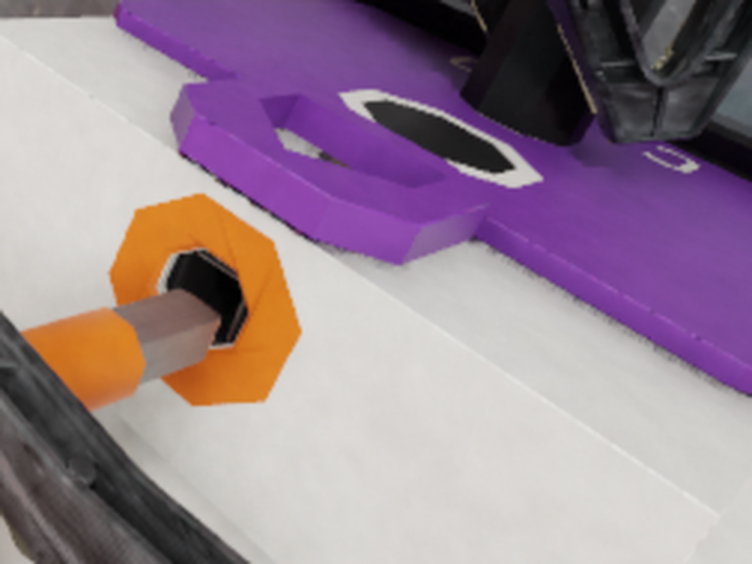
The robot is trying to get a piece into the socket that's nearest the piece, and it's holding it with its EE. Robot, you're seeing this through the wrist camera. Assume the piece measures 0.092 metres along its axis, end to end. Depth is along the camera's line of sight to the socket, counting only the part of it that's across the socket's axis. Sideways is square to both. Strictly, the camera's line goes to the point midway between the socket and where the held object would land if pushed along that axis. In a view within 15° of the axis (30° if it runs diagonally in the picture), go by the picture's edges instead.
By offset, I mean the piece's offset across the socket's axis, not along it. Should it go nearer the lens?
No
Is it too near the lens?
Yes
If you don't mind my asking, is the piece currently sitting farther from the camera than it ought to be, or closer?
closer
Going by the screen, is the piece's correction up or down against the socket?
The correction is up on the screen.
